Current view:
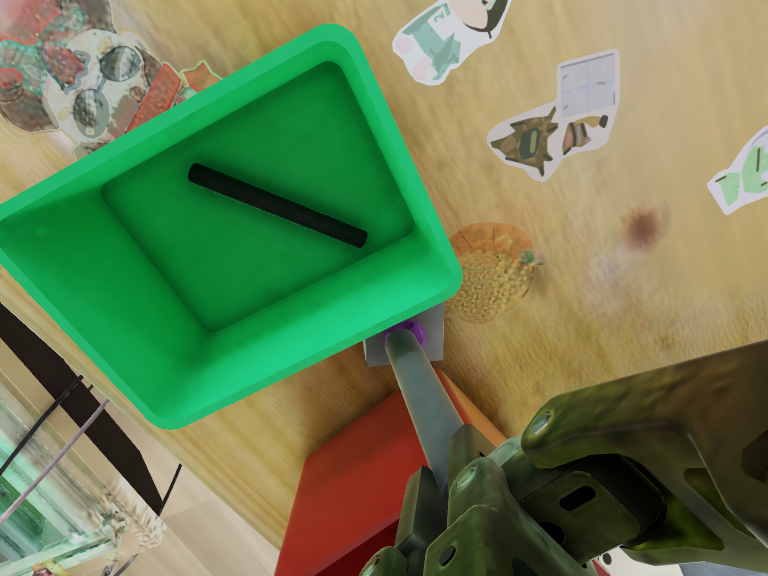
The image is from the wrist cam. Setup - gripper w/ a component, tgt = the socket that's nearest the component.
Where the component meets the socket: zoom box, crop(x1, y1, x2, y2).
crop(340, 290, 480, 430)
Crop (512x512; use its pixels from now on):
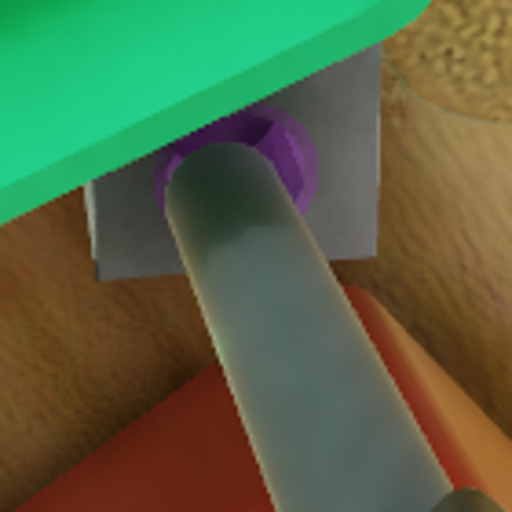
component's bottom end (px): (220, 192)
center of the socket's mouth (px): (236, 177)
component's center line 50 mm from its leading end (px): (305, 376)
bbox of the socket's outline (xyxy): [167, 114, 305, 237]
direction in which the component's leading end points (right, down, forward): [-0.15, -0.28, 0.95]
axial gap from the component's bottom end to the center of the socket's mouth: 7.7 mm
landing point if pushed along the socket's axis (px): (212, 164)
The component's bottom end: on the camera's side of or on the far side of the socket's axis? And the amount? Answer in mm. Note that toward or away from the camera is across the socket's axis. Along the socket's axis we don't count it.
camera's side, 3.1 mm
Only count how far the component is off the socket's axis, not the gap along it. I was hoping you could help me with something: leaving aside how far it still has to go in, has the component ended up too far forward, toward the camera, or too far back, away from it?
forward
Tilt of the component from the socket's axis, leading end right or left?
left
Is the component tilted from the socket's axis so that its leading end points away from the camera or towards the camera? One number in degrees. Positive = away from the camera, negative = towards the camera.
6
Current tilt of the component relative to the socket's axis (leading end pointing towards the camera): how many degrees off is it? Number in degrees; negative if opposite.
-6
